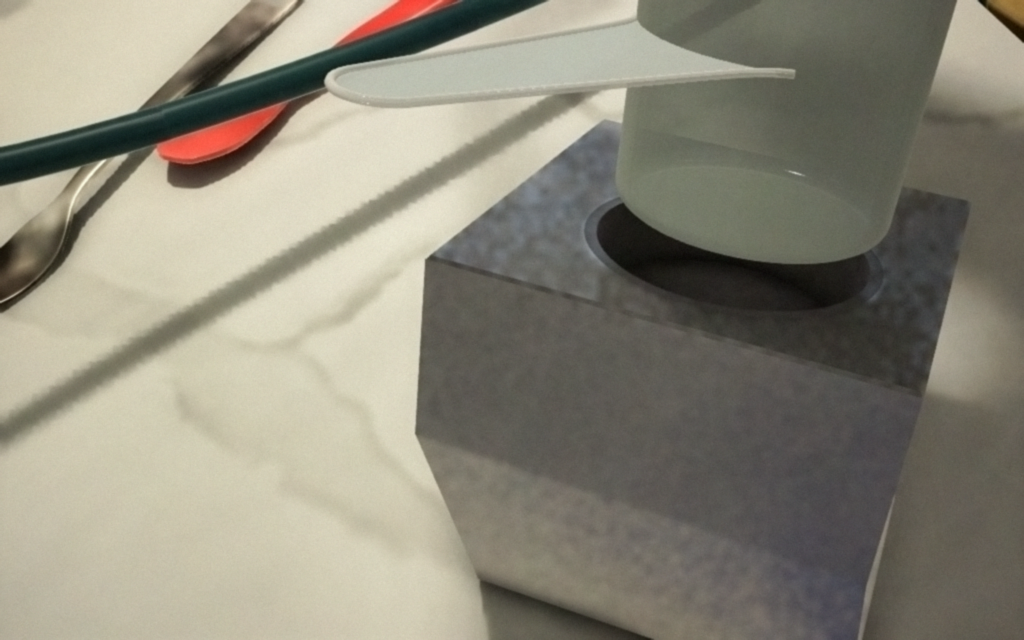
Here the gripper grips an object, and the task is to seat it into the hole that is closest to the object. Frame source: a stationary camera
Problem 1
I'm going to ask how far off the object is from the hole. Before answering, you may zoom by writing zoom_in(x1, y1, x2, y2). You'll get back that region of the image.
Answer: zoom_in(550, 0, 1020, 470)
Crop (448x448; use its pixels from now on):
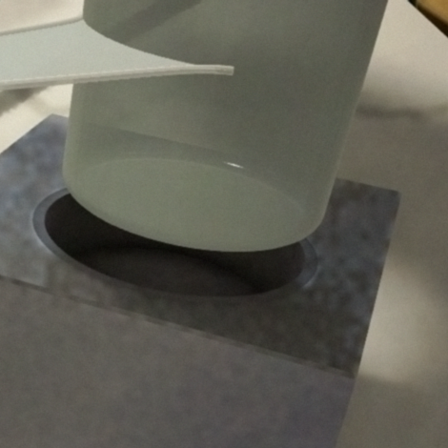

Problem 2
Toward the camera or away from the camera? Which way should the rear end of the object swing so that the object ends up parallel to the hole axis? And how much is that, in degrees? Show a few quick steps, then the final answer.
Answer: If it were straight, the object would be seen about 68° from end-on
It's seen about 69° from end-on
Its rear end leans 69 - 68 = 1° away from the camera, so its leading end points toward the camera
Final answer: Toward, 1°

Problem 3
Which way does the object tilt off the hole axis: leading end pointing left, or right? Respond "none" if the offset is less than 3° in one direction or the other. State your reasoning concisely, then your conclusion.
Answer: Leading end at (188, 200)
30 mm back along its center line: (224, 30)
If it were straight, that would be at (222, 30)
The difference has a component of 1.6 px right
At about 6.28 px/mm, that's 1.6 / 6.28 = 0.3 mm
Its rear end leans asin(0.3 / 30) = 1° that way, so its leading end points left
Final answer: none

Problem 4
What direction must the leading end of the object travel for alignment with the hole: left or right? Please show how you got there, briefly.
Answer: Leading end at (188, 200), hole at (173, 234)
Gap along the axis ≈ 7.6 mm
Pushed straight in, it lands at (180, 239)
Its miss has a component of 8.1 px right
Scale that way ≈ 5.67 px/mm
Offset = 8.1 / 5.67 = 1.4 mm
Final answer: Left

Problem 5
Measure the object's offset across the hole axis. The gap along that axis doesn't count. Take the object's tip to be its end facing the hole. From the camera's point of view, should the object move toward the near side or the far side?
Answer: Toward the far side.

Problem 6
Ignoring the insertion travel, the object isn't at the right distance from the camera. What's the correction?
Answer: Move it farther from the camera.

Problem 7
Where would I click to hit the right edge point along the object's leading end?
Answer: (317, 224)

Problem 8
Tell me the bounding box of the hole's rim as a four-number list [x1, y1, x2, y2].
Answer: [45, 183, 305, 296]

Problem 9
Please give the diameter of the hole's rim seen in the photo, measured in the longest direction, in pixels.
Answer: 264 px

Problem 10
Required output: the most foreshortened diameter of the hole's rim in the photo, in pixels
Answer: 104 px

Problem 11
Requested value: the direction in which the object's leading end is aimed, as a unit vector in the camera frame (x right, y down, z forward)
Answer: [-0.10, 0.87, 0.47]

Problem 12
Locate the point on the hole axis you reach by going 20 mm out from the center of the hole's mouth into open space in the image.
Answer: (194, 128)
